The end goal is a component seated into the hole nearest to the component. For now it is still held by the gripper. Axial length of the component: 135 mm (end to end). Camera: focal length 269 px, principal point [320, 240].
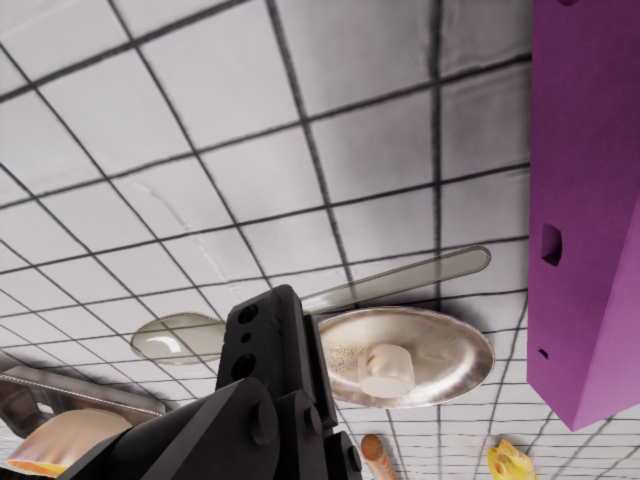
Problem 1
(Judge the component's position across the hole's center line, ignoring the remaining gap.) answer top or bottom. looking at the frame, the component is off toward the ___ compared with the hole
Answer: top

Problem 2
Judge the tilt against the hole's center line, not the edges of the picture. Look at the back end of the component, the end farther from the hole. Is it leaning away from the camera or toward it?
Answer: Away

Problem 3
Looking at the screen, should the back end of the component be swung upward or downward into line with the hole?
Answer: downward

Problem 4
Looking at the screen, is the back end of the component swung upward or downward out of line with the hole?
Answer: upward
